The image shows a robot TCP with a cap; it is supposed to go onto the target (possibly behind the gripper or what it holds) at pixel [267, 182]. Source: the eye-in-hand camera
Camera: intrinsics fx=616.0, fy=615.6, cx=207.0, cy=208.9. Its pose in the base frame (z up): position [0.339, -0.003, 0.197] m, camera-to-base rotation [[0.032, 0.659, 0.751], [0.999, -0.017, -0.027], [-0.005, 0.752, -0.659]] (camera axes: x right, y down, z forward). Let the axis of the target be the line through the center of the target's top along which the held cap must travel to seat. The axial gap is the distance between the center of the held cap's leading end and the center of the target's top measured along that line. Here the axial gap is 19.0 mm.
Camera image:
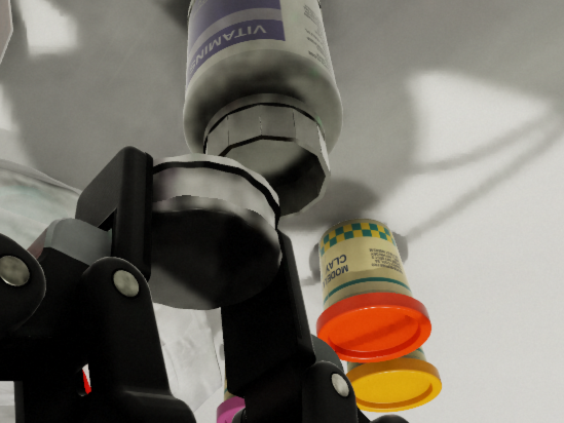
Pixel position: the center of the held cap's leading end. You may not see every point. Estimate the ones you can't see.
[195, 214]

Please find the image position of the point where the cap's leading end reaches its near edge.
[189, 152]

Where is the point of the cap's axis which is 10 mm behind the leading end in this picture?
[194, 247]

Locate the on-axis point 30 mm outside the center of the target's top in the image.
[274, 273]

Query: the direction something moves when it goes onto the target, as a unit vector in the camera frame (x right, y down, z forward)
[0.00, -0.75, 0.66]

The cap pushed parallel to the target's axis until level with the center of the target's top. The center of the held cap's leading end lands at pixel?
[197, 158]

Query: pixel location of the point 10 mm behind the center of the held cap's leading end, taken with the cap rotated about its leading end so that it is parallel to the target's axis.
[195, 247]

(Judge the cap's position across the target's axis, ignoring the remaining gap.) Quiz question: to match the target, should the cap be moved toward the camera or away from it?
Away from it

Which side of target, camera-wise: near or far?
Near.

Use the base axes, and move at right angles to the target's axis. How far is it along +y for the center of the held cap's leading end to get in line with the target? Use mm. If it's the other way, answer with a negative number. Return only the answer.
18.4

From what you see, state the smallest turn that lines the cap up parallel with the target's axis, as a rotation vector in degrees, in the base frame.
[-1, 0, 0]

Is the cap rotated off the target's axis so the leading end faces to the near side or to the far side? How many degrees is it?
0 degrees

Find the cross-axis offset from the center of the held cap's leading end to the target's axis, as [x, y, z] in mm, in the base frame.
[9.3, 18.4, 0.0]

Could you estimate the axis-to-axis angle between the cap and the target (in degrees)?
1 degree
